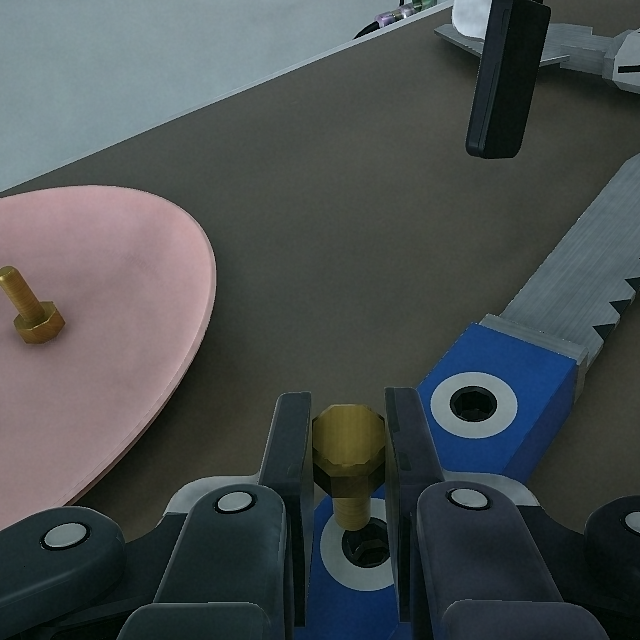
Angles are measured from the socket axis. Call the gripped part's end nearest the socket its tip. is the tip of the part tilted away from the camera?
yes
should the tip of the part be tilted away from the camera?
no
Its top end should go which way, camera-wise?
Away from the camera.
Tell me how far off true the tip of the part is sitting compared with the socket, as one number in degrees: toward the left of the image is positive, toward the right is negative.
7°
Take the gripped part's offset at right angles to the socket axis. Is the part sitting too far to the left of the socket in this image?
Yes
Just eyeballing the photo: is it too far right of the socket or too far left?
It's too far left.
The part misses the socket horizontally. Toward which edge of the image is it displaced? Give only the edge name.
left
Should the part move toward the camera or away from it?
toward
